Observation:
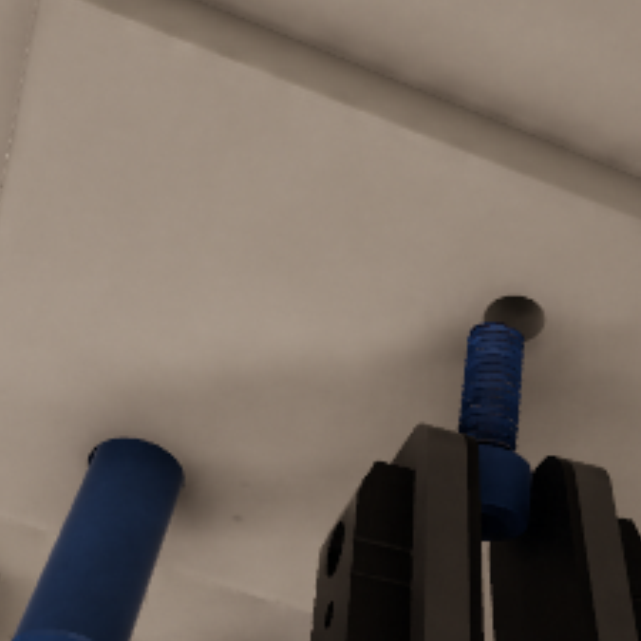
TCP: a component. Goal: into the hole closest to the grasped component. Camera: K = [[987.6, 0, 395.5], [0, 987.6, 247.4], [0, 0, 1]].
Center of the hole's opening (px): (514, 320)
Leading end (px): (496, 335)
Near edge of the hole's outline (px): (513, 296)
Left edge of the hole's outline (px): (483, 320)
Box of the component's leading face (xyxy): [468, 319, 524, 350]
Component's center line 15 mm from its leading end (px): (488, 427)
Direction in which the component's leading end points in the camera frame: [0.14, -0.79, 0.60]
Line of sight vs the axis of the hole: 39 deg
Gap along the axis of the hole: 0.0031 m
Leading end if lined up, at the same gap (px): (514, 333)
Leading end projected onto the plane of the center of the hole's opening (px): (496, 321)

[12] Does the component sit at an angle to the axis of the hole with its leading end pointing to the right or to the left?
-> Right

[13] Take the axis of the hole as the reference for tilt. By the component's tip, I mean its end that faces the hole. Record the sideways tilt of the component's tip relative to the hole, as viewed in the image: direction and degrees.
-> Right, 5°

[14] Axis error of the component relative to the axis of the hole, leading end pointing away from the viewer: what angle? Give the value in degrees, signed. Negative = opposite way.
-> -17

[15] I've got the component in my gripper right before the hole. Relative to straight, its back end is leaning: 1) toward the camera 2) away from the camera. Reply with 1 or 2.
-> 2

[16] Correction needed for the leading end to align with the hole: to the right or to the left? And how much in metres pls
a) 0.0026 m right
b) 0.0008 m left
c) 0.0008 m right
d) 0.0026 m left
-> a
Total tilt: 18 deg
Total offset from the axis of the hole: 0.0026 m
